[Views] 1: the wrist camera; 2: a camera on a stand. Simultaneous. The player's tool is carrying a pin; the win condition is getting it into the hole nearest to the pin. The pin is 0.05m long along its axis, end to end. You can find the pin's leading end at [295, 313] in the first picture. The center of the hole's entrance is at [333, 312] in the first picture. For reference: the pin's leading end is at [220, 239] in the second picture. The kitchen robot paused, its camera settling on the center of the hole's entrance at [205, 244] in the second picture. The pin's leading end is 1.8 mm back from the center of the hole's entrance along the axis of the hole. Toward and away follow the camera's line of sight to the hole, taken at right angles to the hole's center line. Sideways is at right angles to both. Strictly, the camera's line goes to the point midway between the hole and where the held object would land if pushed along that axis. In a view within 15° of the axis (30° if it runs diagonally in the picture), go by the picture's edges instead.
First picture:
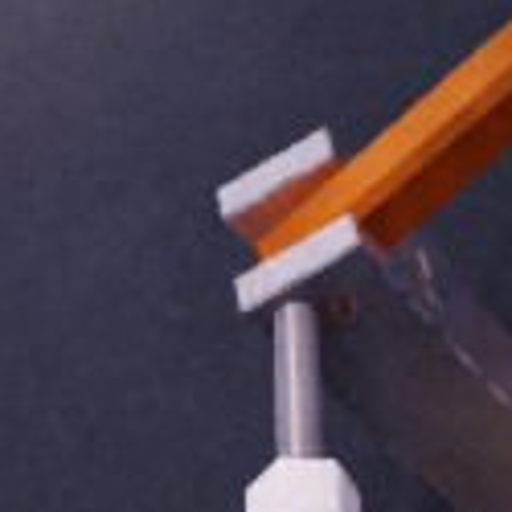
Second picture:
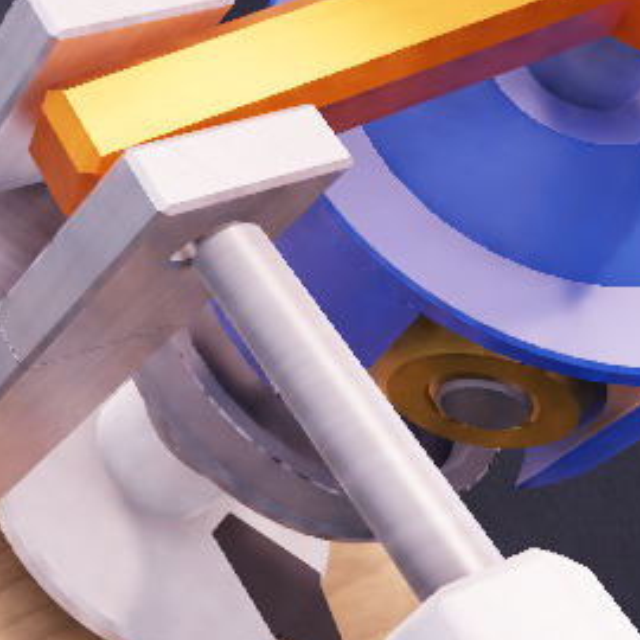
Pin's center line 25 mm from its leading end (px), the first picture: [301, 469]
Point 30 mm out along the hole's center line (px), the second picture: [445, 633]
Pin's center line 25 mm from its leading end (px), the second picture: [442, 553]
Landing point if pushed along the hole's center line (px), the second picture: [208, 218]
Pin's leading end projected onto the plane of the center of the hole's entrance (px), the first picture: [293, 302]

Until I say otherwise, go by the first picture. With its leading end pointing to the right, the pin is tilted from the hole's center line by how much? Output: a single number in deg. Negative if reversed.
8

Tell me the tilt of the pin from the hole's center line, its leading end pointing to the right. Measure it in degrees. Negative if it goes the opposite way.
8

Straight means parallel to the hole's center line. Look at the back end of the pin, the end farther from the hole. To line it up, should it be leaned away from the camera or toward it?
Away

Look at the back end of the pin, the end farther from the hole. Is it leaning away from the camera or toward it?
Toward it

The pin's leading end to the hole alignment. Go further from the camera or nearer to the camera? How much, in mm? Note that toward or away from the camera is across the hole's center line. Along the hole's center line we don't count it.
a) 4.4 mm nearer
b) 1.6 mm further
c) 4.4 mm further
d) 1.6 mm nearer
c

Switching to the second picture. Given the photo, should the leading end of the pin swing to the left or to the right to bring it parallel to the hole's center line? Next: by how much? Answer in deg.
Right, 3°

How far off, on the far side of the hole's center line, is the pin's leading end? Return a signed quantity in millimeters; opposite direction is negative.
-6.7

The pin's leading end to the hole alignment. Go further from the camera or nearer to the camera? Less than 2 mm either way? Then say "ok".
Further
